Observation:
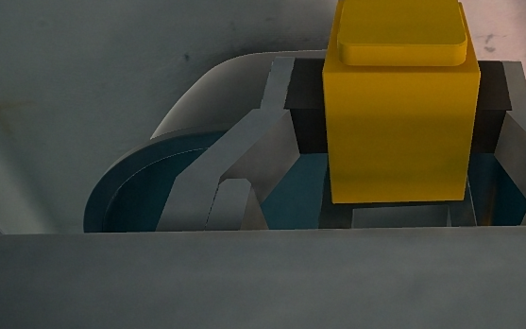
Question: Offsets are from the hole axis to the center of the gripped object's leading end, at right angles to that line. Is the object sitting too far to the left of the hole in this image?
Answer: Yes
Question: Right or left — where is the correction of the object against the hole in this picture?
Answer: Right
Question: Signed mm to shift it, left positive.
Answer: -1.8 mm
